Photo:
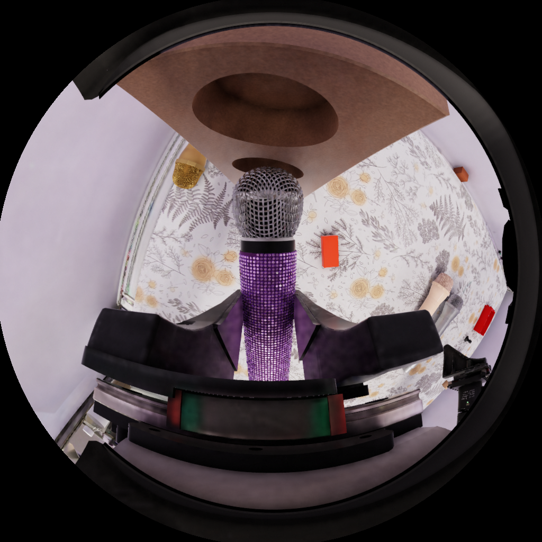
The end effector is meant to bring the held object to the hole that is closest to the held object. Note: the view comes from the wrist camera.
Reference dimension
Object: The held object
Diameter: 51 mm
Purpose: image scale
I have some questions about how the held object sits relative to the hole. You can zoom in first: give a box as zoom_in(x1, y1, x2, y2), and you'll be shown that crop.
zoom_in(130, 110, 440, 420)
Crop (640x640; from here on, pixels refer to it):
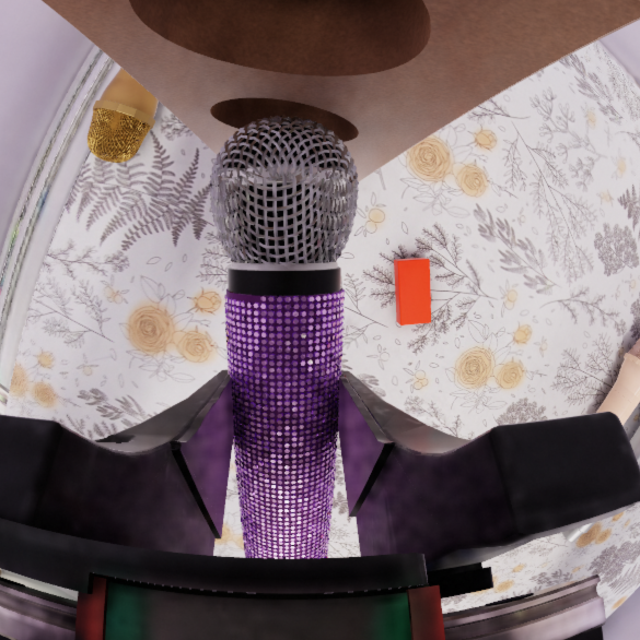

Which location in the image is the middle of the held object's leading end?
(284, 119)

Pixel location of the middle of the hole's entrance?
(284, 123)

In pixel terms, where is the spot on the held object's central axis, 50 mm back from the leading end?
(284, 258)

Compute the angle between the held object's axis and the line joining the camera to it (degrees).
72°

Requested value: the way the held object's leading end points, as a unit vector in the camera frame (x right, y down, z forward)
[0.00, -0.97, -0.23]

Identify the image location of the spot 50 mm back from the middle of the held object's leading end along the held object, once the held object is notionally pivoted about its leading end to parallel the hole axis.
(260, 256)

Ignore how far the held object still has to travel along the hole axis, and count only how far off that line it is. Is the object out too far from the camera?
No

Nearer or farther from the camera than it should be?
nearer

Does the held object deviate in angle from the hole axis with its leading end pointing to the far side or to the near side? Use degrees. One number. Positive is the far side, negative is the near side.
2

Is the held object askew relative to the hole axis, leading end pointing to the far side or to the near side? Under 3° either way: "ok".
ok

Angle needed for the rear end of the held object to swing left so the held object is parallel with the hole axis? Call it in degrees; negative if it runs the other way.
9

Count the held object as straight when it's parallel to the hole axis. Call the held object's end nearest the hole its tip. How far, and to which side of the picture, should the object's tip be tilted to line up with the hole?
9° to the right
